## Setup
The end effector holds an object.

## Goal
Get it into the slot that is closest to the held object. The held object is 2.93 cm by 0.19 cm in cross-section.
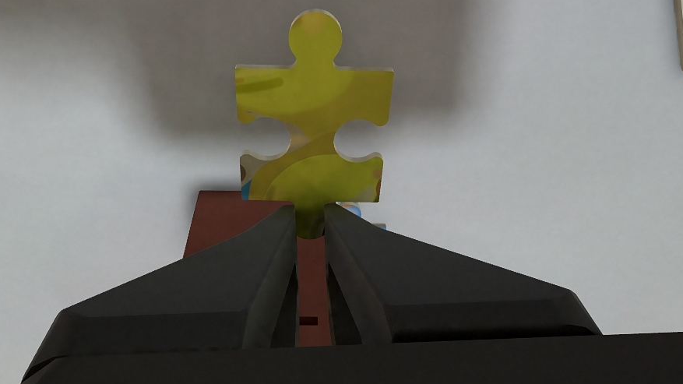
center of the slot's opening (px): [262, 320]

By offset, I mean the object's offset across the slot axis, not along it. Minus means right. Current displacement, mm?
-12 mm
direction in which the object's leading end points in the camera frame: [-0.02, 0.81, 0.59]
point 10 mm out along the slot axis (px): [261, 294]
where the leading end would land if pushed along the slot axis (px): [306, 343]
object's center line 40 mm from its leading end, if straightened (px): [313, 66]
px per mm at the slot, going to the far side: 2.7

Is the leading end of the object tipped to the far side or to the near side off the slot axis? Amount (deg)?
near side, 1.1°
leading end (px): [309, 236]
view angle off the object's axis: 52.2°

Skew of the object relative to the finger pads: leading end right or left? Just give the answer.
left
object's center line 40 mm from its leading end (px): [314, 65]

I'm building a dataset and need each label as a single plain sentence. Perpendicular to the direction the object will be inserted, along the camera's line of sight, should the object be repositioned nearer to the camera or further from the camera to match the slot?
It should be repositioned further from the camera.

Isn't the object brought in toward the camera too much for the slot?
Yes
